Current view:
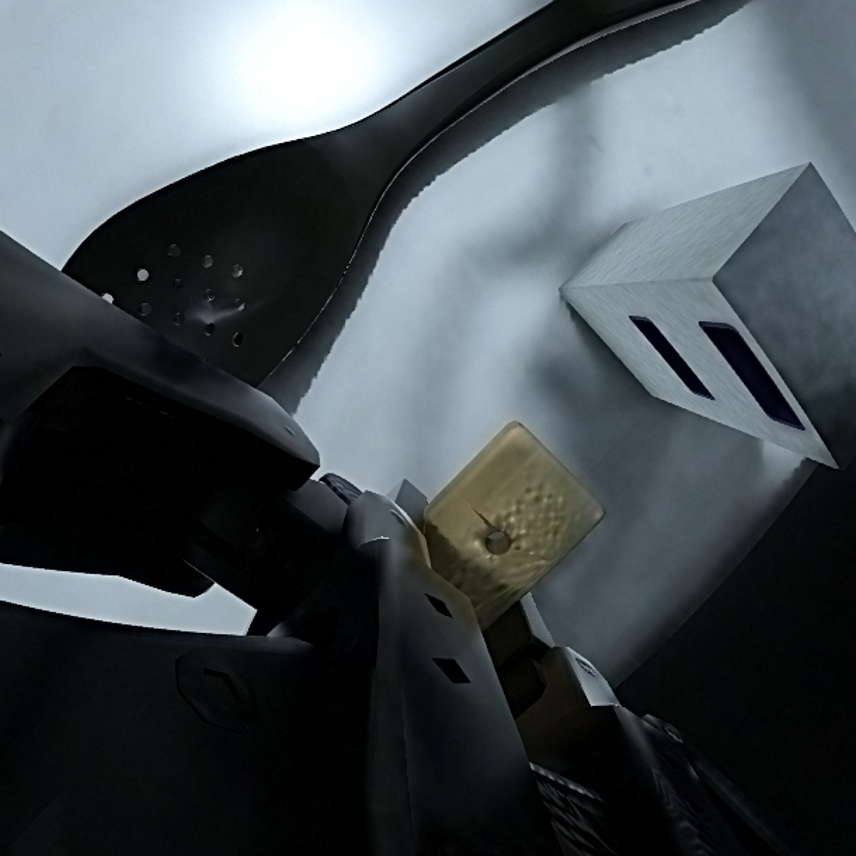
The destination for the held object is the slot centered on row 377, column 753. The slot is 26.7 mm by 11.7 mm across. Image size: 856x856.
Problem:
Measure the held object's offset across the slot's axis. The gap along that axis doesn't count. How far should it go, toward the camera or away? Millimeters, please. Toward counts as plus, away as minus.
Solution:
+2 mm
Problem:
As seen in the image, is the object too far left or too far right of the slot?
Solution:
Too far left
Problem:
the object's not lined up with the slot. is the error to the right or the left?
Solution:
to the left
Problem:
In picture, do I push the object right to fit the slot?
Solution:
Yes
